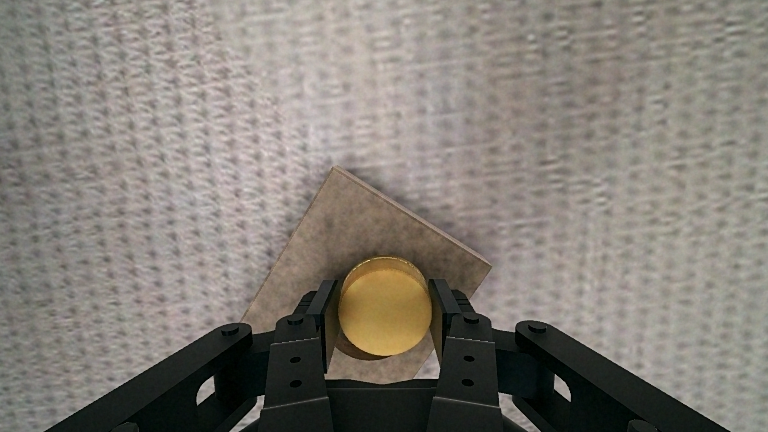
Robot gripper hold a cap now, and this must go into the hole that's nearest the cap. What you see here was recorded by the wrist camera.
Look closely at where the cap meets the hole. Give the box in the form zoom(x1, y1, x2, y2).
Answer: zoom(250, 200, 470, 420)
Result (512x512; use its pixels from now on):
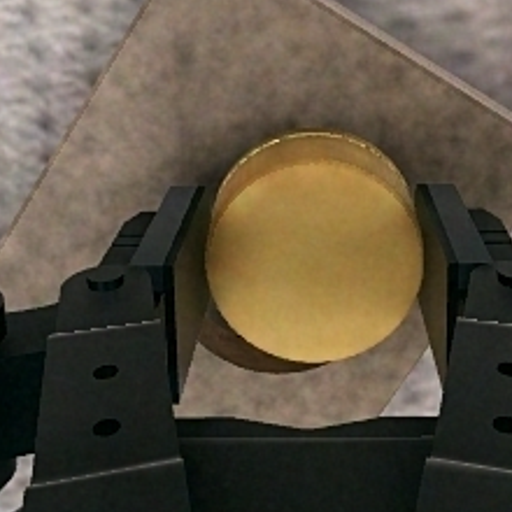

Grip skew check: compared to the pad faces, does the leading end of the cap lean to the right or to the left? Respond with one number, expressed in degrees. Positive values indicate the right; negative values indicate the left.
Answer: -1

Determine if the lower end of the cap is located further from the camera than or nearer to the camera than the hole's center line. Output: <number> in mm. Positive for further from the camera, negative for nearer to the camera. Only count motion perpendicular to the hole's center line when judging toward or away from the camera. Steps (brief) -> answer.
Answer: Leading end at [313, 224], hole at [278, 271]
Gap along the axis ≈ 2.8 mm
Pushed straight in, it lands at [313, 218]
Its miss has a component of 54.0 px nearer to the camera
Scale that way ≈ 4.66 px/mm
Offset = 54.0 / 4.66 = 11.6 mm
So: -11.6

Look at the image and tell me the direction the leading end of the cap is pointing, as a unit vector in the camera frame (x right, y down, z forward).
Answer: [-0.01, -0.19, 0.98]

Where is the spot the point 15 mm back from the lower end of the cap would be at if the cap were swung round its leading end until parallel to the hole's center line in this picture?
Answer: [314, 257]
